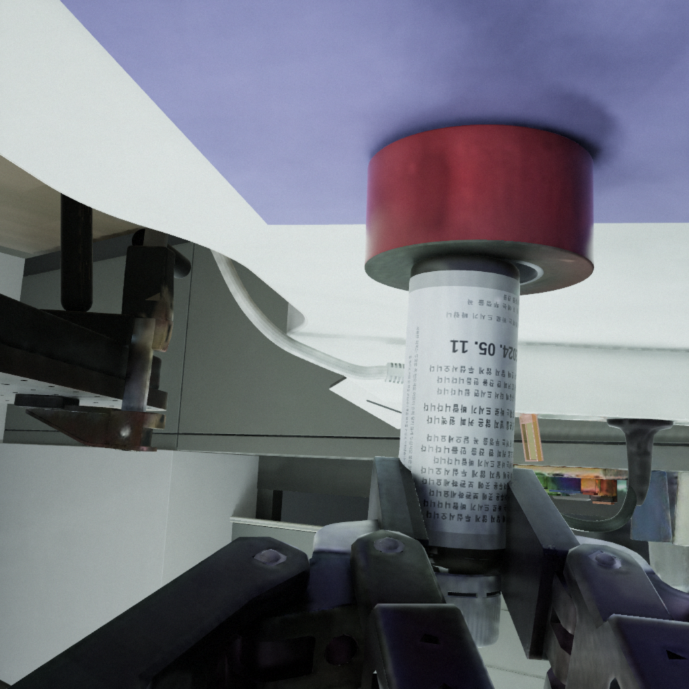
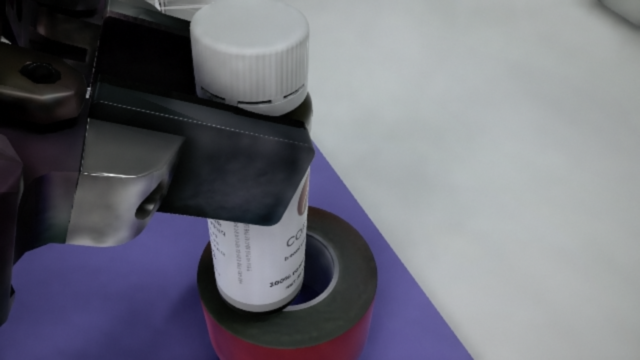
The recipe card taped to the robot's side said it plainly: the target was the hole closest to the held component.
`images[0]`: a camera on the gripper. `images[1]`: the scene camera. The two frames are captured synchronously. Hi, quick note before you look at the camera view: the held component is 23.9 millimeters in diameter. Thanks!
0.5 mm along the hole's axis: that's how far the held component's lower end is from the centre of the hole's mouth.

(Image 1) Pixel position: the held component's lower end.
(465, 266)
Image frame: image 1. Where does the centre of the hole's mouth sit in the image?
(476, 274)
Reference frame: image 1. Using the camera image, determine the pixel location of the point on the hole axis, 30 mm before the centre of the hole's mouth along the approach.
(473, 404)
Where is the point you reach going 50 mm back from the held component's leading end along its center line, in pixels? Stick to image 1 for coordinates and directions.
(453, 497)
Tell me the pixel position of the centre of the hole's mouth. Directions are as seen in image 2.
(287, 265)
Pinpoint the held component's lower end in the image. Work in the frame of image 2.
(260, 281)
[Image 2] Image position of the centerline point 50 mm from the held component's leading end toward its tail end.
(254, 144)
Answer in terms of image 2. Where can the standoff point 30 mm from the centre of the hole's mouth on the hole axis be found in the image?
(286, 191)
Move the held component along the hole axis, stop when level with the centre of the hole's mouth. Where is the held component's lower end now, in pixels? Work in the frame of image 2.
(260, 282)
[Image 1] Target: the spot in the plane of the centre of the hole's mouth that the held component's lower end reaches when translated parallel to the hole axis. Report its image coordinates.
(465, 263)
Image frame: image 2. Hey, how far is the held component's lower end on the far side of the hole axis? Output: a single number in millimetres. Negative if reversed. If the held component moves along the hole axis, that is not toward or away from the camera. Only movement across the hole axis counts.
-5.5
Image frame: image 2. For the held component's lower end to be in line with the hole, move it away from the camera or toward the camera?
Away
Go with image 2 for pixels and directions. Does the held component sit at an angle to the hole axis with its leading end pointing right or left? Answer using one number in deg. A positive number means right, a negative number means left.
-1
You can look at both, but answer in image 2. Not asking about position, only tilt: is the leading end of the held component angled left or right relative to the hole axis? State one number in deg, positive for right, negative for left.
-1
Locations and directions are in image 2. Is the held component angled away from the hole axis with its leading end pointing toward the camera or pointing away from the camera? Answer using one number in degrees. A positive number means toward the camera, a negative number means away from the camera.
-1
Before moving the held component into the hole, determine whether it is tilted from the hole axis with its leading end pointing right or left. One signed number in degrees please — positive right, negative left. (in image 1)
1
